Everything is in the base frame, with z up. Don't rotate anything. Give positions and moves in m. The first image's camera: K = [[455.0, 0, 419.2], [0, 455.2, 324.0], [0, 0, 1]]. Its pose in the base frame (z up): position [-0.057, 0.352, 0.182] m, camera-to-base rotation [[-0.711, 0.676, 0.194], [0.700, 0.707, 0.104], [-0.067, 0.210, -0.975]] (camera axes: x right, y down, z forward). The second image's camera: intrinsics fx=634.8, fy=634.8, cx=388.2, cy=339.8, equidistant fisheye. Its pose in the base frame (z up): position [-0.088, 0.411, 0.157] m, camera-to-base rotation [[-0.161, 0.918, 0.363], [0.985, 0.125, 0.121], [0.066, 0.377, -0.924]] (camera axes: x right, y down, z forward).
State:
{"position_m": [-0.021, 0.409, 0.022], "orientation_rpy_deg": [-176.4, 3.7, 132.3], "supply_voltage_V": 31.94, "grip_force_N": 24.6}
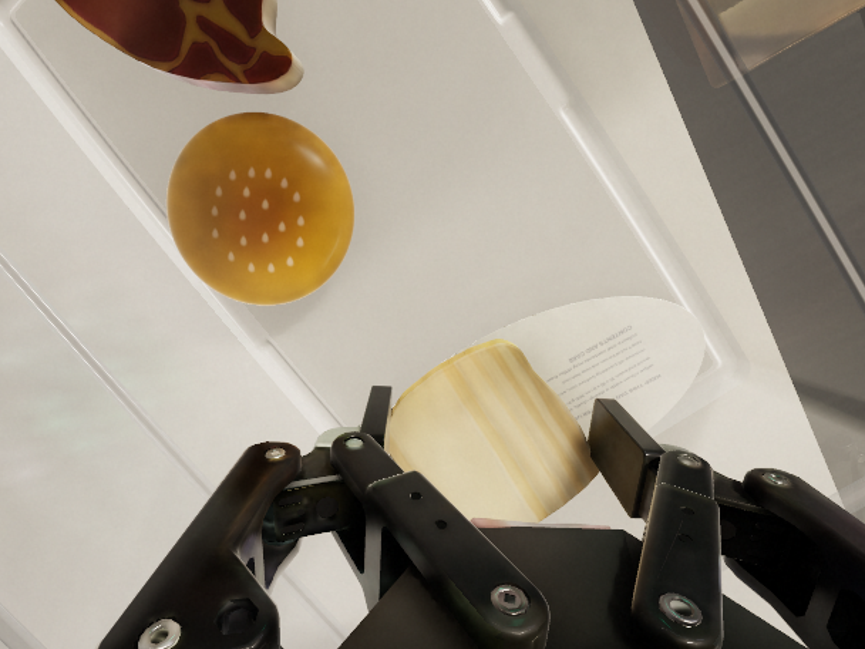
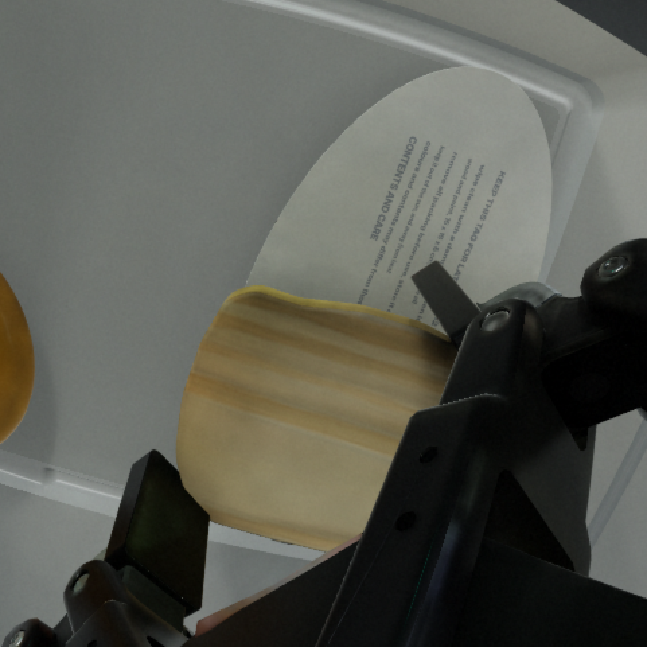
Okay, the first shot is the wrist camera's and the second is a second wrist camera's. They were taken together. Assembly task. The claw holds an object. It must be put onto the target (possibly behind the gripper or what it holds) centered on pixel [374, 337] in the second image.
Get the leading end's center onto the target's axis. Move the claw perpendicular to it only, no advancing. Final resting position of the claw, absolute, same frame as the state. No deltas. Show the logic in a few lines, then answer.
Now at [-0.021, 0.409, 0.022]
Move by [-0.016, 0.010, 0.000]
x: -0.021 - 0.016 = -0.037
y: 0.409 + 0.010 = 0.419
z: 0.022 + 0.000 = 0.022
So: [-0.037, 0.419, 0.022]
